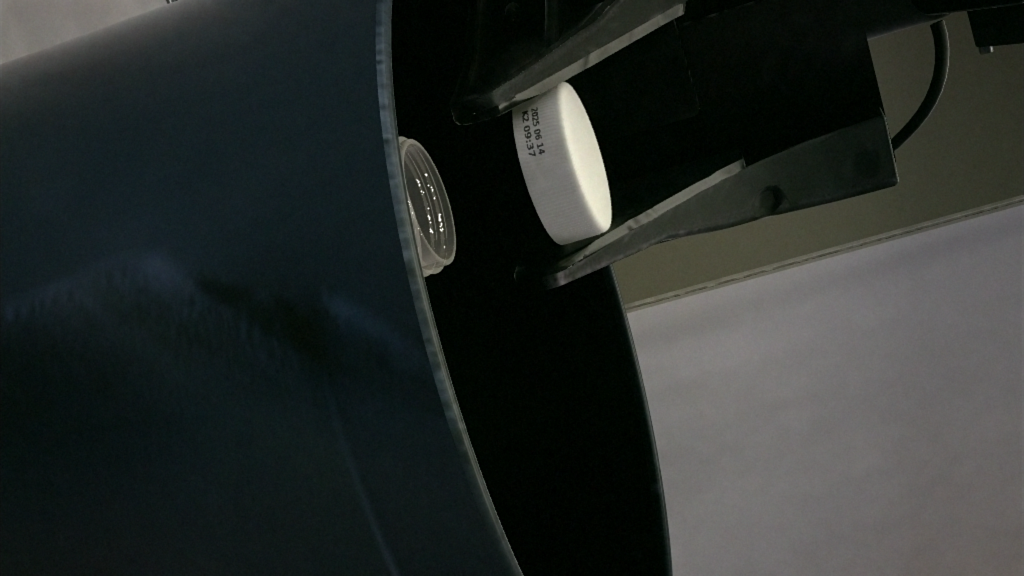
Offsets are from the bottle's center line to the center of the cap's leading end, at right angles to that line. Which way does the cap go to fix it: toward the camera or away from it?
Away from the camera, 5 mm.
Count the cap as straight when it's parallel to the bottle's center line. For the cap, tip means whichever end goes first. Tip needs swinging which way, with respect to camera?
Toward the camera.
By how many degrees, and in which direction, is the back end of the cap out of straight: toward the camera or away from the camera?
2°, toward the camera
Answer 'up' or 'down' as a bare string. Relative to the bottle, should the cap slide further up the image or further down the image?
up
